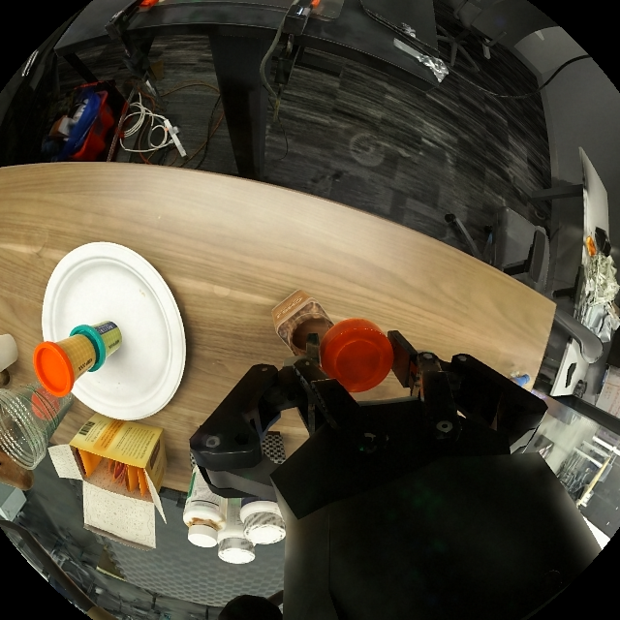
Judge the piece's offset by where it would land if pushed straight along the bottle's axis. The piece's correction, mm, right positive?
-19 mm

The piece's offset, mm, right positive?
19 mm

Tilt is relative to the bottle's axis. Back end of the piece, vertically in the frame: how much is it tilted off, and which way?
5°, down

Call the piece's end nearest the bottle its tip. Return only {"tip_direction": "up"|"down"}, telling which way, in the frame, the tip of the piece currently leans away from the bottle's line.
{"tip_direction": "up"}

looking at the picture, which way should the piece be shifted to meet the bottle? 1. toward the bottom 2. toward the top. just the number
1

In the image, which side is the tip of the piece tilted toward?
Right

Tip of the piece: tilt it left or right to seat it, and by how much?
Left by 10°

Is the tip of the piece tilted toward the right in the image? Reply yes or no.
yes
